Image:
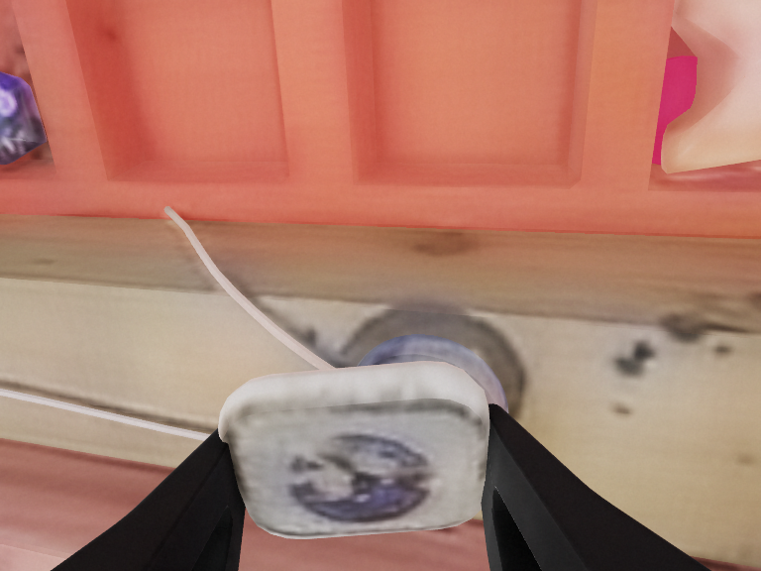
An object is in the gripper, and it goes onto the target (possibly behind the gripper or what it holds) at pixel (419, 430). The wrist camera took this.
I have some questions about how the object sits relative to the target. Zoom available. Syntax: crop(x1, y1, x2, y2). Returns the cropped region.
crop(260, 101, 730, 571)
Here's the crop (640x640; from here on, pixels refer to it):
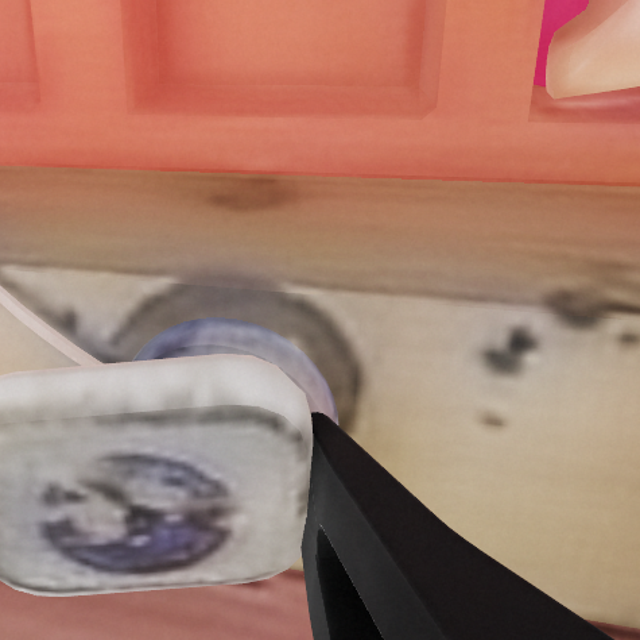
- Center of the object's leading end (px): (137, 450)
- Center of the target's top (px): (216, 447)
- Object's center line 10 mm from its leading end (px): (136, 512)
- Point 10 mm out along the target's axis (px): (204, 490)
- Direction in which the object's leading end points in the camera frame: [-0.02, -0.60, 0.80]
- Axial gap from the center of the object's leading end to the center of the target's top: 12.9 mm
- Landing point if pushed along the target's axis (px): (159, 398)
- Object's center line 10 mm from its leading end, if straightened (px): (116, 498)
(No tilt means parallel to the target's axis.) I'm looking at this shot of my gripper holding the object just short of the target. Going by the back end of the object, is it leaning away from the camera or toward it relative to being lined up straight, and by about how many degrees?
Away from the camera, 9°
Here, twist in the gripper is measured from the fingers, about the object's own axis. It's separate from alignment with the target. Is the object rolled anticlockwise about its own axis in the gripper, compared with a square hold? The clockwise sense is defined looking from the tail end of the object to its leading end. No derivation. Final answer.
Yes
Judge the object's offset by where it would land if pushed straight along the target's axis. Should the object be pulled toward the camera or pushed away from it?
pushed
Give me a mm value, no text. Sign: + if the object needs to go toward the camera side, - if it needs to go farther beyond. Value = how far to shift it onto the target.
-4.9
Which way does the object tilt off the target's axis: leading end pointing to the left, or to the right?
Left
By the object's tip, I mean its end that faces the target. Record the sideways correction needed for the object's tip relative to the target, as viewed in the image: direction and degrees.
Right, 17°
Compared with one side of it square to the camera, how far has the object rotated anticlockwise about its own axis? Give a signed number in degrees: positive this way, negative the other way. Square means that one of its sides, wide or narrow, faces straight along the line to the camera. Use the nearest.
7
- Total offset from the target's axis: 11.7 mm
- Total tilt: 19 degrees
